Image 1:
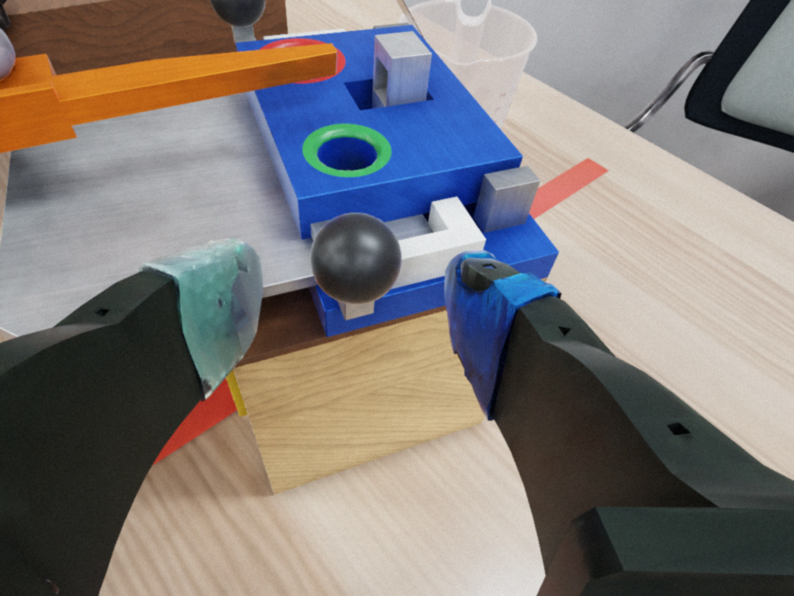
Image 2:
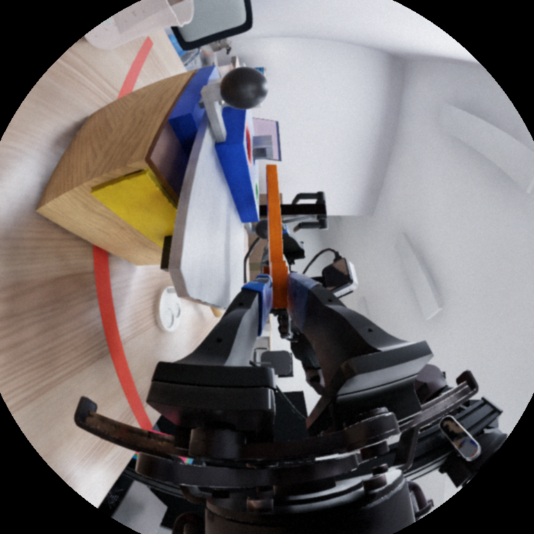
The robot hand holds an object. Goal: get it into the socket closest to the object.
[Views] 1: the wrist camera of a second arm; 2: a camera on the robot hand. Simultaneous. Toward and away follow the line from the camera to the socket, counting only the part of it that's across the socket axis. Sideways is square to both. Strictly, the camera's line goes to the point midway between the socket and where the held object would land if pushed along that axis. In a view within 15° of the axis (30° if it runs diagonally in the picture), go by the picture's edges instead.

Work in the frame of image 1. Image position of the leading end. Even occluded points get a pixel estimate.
[334, 58]
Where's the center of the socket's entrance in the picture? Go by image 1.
[381, 81]
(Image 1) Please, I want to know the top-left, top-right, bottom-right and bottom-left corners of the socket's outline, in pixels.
[377, 58], [387, 72], [385, 104], [376, 89]
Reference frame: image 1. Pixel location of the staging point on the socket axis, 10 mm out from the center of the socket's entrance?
[353, 85]
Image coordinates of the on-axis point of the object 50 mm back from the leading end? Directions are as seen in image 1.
[172, 88]
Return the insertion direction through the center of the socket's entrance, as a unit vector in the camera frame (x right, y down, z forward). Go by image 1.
[0.93, -0.24, 0.28]
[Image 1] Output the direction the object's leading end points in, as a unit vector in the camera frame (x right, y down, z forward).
[0.88, -0.32, 0.34]
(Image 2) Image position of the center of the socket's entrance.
[258, 152]
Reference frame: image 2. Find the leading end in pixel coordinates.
[271, 166]
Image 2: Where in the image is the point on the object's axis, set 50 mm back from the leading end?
[273, 225]
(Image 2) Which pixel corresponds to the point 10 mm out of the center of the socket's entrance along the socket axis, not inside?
[258, 161]
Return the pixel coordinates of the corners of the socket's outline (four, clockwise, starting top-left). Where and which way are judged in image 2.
[250, 149], [265, 148], [265, 156], [252, 157]
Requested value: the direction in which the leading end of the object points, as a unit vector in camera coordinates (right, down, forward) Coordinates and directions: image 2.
[-0.03, -0.99, 0.16]
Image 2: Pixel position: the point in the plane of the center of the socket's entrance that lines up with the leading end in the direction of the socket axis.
[270, 152]
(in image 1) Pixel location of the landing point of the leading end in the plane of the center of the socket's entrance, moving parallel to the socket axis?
[383, 53]
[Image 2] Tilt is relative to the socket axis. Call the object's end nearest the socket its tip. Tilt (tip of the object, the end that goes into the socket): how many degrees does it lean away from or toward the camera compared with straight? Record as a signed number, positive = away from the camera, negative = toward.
-7°
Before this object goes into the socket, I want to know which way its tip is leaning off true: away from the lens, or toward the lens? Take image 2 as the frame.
Toward the lens
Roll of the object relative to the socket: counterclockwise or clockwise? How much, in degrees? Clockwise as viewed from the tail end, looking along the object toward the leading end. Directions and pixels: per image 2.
Clockwise, 6 deg
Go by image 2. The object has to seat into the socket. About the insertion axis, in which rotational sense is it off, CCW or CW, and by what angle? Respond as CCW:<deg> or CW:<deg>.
CW:6
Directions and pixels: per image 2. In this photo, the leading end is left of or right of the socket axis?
Right
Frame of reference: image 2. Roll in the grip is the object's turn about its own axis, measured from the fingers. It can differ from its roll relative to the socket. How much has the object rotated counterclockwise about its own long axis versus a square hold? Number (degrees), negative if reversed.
-1
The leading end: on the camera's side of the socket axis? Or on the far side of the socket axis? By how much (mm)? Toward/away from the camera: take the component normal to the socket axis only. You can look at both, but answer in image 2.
Camera's side, 0.2 mm
